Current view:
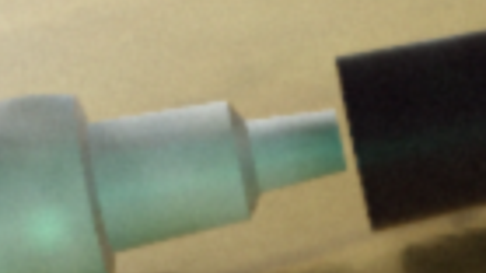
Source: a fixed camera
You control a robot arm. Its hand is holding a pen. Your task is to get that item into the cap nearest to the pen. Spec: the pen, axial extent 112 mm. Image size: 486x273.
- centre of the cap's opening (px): [353, 145]
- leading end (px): [340, 140]
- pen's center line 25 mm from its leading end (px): [37, 201]
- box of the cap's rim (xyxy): [338, 73, 368, 217]
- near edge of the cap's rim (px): [354, 144]
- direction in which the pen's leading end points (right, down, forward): [0.98, -0.20, -0.03]
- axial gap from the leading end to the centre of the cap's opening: 0.9 mm
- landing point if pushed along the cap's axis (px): [351, 138]
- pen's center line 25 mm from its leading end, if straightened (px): [38, 203]

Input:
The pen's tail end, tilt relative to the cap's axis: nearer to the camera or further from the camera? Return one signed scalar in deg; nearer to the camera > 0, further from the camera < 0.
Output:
1

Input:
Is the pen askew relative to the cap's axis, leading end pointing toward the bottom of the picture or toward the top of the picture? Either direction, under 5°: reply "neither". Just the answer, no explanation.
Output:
neither
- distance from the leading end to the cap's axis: 2.0 mm
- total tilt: 1°
